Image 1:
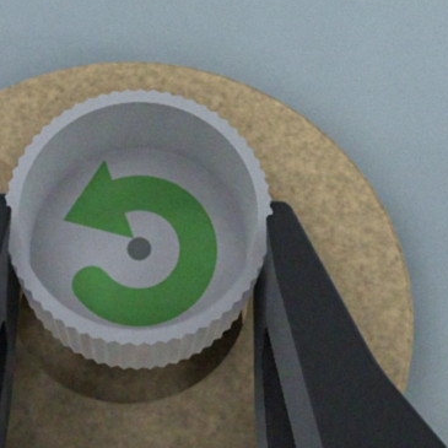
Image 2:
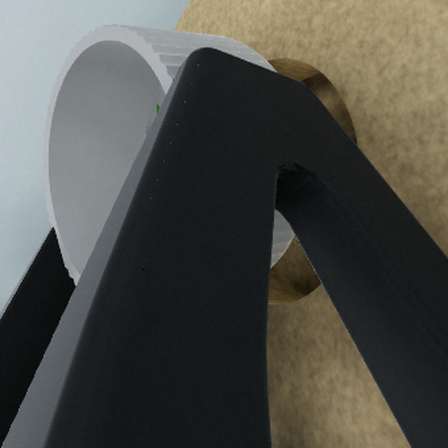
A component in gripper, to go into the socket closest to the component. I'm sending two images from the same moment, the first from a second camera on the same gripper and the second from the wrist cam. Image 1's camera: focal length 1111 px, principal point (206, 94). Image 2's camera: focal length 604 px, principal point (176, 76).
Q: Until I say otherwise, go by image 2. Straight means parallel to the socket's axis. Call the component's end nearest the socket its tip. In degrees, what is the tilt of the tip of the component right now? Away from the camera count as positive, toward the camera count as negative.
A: +6.1°
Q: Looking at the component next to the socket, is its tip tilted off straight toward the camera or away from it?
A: Its tip is tilted off away from the camera.
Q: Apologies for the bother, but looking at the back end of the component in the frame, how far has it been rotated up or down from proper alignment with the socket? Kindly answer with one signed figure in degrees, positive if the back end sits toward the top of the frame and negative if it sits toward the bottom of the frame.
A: -8.2°
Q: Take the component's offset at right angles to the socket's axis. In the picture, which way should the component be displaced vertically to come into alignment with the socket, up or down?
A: Down
